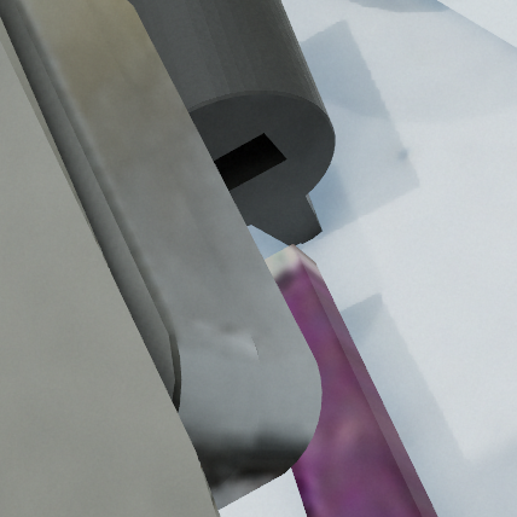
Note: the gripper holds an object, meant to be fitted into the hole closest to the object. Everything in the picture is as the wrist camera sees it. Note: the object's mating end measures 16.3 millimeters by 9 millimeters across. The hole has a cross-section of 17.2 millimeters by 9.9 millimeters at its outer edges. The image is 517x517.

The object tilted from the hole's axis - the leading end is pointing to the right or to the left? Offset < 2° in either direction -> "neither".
left

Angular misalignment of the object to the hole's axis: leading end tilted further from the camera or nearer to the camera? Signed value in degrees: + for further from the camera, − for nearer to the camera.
1

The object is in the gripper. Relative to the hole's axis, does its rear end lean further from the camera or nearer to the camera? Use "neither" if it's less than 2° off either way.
neither

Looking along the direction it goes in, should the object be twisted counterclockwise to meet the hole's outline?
No.

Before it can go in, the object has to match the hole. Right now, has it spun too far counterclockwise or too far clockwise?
counterclockwise

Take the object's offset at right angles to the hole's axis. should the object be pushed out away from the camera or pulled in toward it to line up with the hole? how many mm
pulled in toward the camera, 9.3 mm
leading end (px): (272, 268)
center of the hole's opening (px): (236, 168)
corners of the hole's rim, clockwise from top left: (183, 177), (264, 132), (287, 159), (209, 201)
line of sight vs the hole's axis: 52°
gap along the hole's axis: 0.0176 m
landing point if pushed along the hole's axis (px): (247, 195)
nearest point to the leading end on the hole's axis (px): (260, 243)
